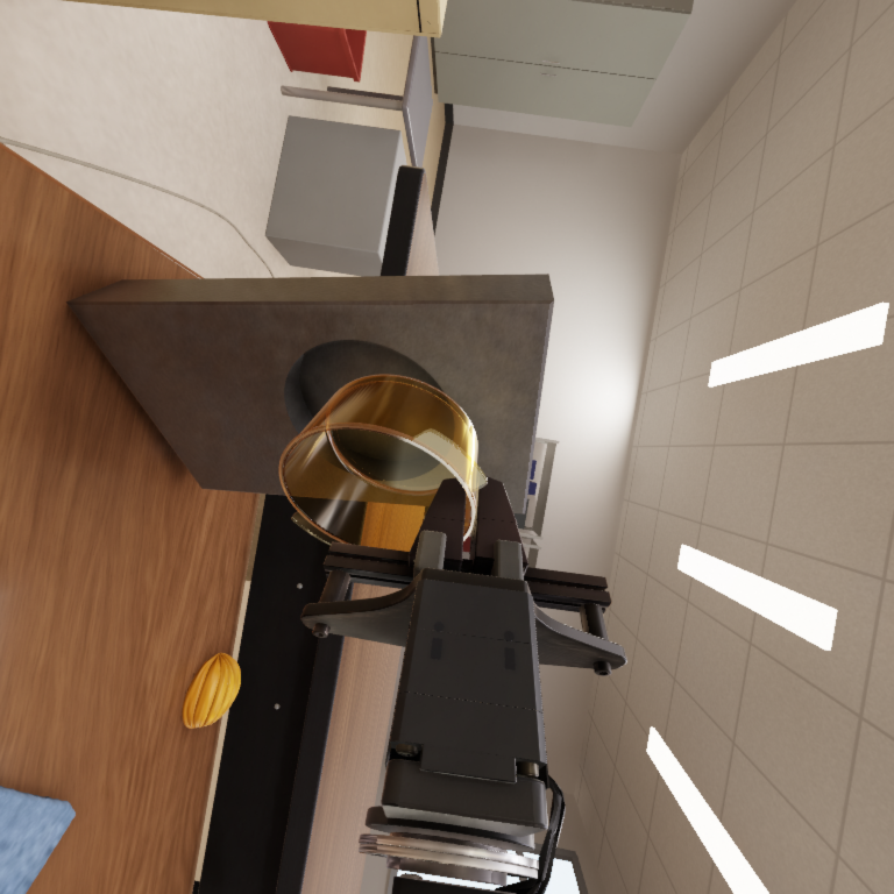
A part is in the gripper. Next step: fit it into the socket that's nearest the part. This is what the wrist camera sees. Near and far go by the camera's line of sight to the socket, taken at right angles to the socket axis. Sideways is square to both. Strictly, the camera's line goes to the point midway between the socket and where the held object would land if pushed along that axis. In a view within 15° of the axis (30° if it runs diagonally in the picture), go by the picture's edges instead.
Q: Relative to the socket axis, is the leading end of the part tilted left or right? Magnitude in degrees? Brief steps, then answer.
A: Leading end at [401, 441]
30 mm back along its center line: [383, 485]
If it were straight, that would be at [385, 484]
The difference has a component of 1.2 px left
At about 2.27 px/mm, that's 1.2 / 2.27 = 0.5 mm
Its tail end leans asin(0.5 / 30) = 1° that way, so its leading end points right
Answer: Right, 1°
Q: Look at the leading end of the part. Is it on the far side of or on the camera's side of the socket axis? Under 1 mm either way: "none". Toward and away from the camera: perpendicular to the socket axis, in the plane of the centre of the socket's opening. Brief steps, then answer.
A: Leading end at [401, 441], socket at [369, 421]
Gap along the axis ≈ 4.0 mm
Pushed straight in, it lands at [403, 436]
Its miss has a component of 0.6 px away from the camera
Scale that way ≈ 1.46 px/mm
Offset = 0.6 / 1.46 = 0.4 mm
Answer: none
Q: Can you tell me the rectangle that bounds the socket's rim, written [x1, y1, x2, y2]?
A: [284, 339, 454, 480]
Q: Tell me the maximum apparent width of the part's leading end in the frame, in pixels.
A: 157 px
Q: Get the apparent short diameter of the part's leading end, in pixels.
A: 112 px
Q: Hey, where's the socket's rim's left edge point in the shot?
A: [284, 385]
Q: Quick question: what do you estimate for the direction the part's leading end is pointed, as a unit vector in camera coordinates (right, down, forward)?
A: [0.17, -0.66, 0.73]
